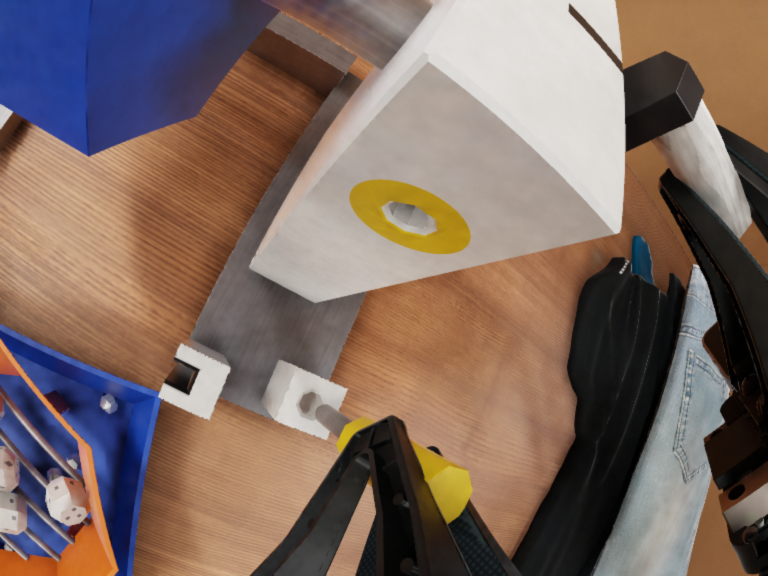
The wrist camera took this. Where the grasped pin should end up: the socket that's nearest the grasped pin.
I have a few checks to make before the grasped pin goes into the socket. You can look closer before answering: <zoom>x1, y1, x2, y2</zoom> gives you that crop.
<zoom>270, 360, 370, 460</zoom>
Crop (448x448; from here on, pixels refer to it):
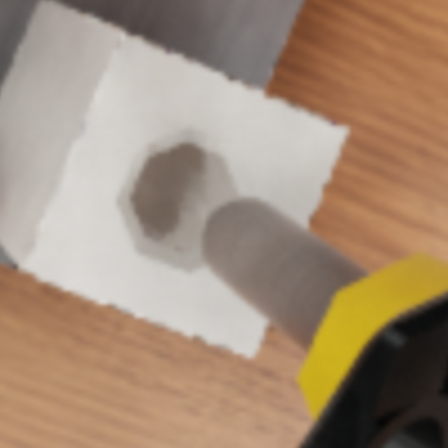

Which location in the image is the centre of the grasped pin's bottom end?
(225, 226)

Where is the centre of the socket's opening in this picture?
(189, 200)

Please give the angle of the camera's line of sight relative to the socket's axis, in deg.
19

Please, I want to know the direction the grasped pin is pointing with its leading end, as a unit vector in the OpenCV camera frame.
[-0.50, 0.01, 0.87]

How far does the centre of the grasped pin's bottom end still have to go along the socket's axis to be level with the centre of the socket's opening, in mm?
6.1 mm

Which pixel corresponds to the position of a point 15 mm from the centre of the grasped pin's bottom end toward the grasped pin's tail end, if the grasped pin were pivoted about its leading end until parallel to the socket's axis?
(280, 262)

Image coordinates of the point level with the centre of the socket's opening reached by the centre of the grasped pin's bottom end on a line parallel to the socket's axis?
(205, 213)

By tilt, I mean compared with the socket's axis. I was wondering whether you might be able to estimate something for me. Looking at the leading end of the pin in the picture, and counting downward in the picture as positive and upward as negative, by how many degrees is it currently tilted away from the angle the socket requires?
-5°

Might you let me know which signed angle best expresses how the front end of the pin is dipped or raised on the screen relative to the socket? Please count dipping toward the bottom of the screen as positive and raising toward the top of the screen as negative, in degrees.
-5°

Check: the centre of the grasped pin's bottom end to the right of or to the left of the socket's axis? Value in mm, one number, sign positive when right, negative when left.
1.5

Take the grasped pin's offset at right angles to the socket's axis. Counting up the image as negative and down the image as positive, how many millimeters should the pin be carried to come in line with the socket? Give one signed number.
-1.3 mm

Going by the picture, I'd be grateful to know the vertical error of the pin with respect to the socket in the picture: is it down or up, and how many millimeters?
Down, 1.3 mm

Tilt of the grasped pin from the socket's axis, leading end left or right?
left
